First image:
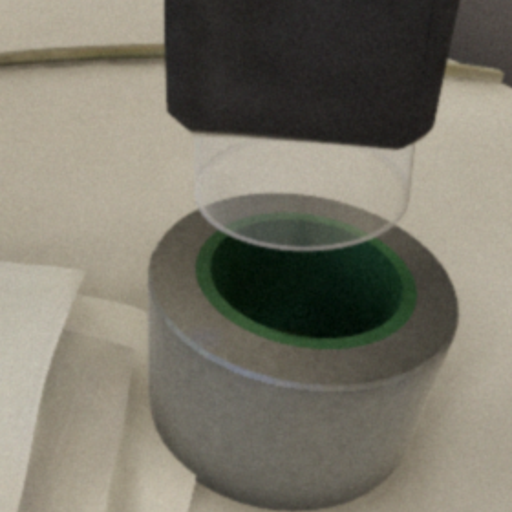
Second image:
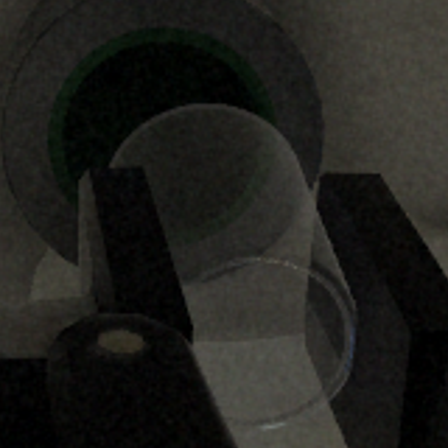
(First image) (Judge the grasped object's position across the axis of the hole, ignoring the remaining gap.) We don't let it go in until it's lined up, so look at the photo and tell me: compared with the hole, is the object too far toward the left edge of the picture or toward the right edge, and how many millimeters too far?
Toward the left edge, 2.8 mm
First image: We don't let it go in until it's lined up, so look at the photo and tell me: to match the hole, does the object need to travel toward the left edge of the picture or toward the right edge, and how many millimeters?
Toward the right edge, 2.8 mm
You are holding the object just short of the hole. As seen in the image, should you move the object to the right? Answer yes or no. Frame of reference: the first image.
Yes
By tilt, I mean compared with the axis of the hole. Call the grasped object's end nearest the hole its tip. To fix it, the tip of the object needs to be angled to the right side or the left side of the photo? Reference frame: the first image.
It needs to be angled to the left side.
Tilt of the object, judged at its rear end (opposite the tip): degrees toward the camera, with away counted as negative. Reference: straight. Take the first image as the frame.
4°
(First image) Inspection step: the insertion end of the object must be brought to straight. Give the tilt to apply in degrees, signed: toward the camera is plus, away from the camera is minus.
4°
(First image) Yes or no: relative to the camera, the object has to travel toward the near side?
No
